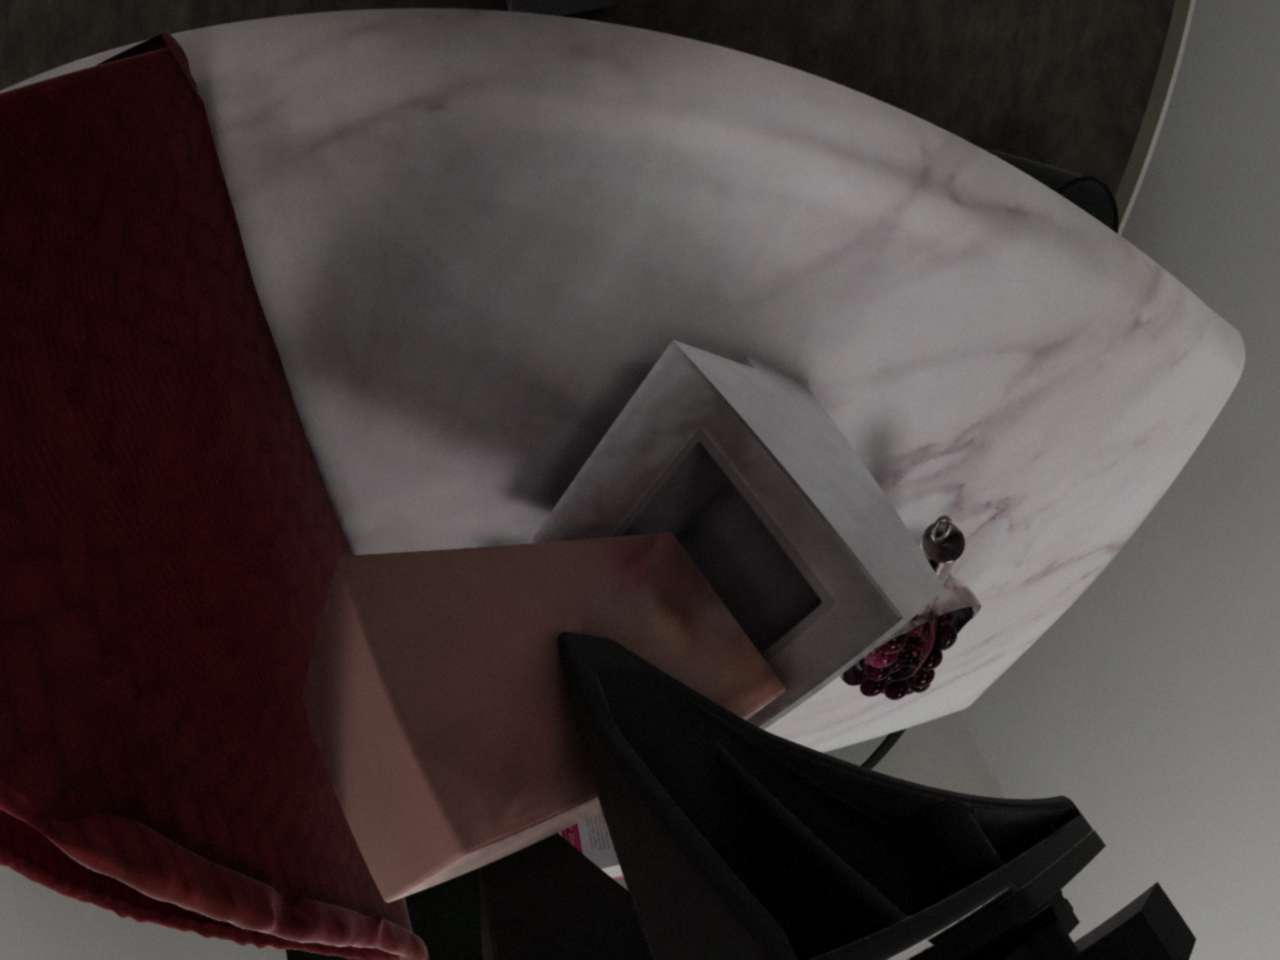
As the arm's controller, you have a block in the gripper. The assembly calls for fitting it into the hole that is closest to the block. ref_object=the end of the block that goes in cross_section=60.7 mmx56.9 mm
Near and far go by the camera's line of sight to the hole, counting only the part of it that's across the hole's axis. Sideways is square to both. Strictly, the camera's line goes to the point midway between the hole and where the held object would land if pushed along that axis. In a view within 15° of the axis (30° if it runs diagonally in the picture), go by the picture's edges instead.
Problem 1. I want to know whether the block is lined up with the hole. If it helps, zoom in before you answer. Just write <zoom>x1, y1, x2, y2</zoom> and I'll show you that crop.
<zoom>200, 160, 930, 890</zoom>
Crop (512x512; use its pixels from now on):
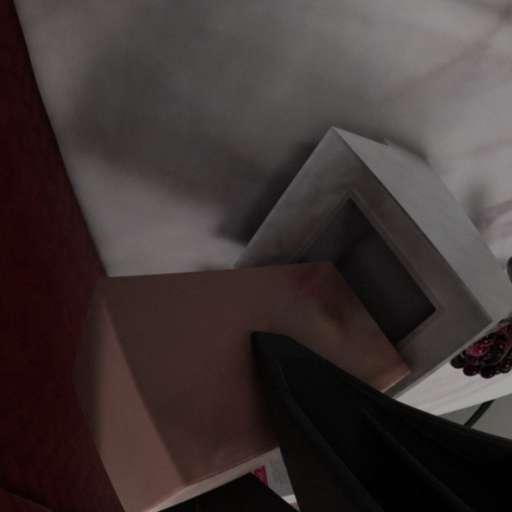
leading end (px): [327, 353]
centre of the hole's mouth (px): [343, 298]
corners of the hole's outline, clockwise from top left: [350, 196], [436, 310], [335, 391], [274, 288]
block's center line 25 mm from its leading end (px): [287, 368]
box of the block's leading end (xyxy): [262, 259, 412, 434]
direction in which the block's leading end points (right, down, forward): [0.66, 0.01, 0.75]
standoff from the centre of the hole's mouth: 1.0 mm
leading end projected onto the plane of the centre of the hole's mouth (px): [328, 353]

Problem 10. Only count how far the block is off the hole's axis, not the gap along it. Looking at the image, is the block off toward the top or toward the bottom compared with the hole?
It's off toward the bottom of the image.

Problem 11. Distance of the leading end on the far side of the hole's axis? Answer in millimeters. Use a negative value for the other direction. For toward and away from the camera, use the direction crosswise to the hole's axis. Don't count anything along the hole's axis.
+15.5

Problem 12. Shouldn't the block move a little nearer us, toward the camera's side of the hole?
Yes

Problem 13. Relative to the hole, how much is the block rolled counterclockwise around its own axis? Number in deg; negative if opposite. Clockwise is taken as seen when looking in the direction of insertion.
+1

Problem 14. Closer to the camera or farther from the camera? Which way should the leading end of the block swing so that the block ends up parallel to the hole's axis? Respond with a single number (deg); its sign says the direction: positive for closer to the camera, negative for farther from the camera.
+1

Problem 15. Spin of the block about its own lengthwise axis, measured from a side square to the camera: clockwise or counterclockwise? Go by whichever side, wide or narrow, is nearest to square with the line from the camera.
counterclockwise

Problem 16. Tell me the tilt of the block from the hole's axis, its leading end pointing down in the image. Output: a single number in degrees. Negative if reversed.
-2

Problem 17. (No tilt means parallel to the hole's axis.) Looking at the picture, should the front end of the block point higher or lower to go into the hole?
lower
